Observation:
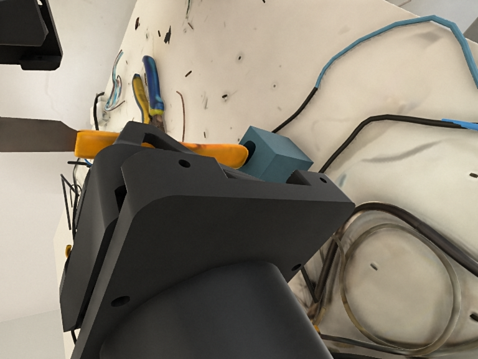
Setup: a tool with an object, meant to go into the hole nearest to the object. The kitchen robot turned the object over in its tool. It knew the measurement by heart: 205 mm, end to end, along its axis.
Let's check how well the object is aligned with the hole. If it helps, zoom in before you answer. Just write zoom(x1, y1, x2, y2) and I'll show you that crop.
zoom(190, 100, 290, 200)
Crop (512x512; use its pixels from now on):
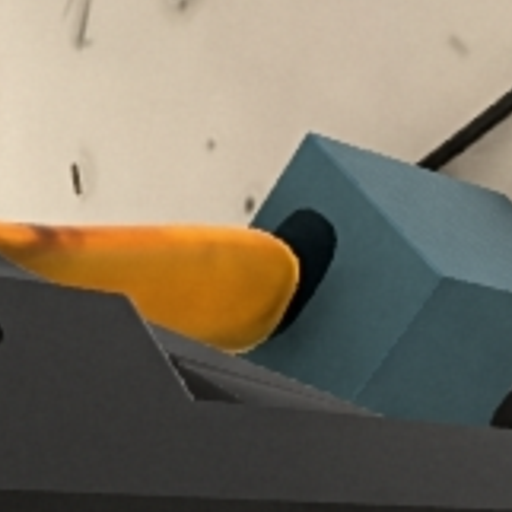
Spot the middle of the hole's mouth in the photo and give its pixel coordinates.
[285, 274]
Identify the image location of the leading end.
[275, 295]
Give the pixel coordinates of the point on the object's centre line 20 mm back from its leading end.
[160, 287]
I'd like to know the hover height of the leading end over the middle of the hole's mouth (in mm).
1 mm
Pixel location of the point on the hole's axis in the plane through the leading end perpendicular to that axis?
[279, 272]
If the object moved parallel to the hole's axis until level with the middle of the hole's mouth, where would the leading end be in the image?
[282, 297]
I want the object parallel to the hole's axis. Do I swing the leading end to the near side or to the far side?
far side
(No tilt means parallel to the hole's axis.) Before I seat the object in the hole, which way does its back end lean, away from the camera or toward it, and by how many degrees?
Away from the camera, by 2 degrees.
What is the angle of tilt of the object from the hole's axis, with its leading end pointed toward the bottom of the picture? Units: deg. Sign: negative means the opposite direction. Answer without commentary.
-5
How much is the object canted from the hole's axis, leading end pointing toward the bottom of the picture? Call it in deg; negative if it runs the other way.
-5
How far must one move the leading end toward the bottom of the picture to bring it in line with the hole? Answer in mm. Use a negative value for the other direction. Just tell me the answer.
-3
